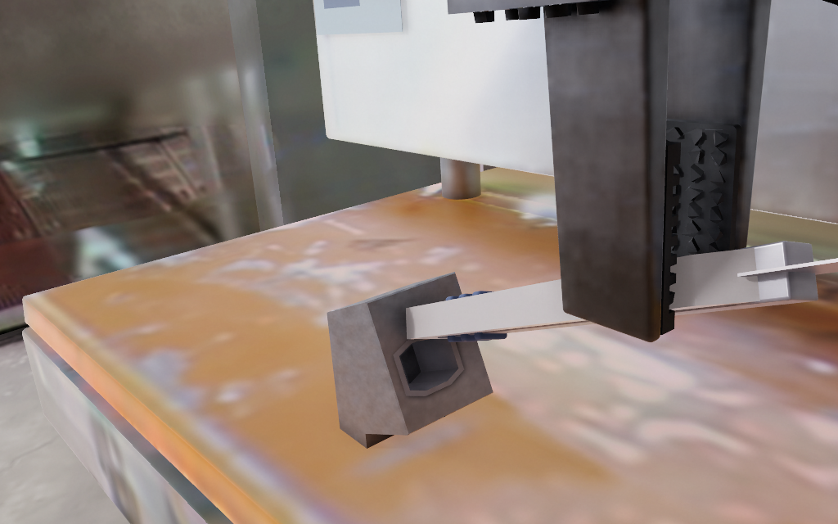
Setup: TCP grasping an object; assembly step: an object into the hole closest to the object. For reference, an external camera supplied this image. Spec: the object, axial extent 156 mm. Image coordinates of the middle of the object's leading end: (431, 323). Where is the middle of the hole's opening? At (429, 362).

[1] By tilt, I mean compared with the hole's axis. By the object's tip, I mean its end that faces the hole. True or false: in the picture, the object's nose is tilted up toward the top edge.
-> True
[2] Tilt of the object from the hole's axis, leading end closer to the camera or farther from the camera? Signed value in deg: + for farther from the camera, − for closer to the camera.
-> 2
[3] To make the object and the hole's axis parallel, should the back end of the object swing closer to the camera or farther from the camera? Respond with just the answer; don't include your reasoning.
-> farther
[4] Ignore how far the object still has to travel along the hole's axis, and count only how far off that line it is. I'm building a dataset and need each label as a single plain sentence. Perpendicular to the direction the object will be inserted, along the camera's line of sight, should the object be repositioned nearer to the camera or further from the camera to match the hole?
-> It should be repositioned nearer to the camera.
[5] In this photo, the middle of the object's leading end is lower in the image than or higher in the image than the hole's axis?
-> higher
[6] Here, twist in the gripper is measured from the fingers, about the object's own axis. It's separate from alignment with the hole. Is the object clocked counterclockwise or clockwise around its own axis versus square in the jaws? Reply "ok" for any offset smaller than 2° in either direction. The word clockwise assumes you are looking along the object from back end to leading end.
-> clockwise
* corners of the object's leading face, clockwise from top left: (405, 308), (454, 309), (455, 338), (406, 339)
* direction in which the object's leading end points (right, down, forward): [-0.52, 0.15, 0.84]
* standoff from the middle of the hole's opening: 1.1 mm
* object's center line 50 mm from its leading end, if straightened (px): (535, 304)
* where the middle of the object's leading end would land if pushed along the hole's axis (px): (429, 324)
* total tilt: 3°
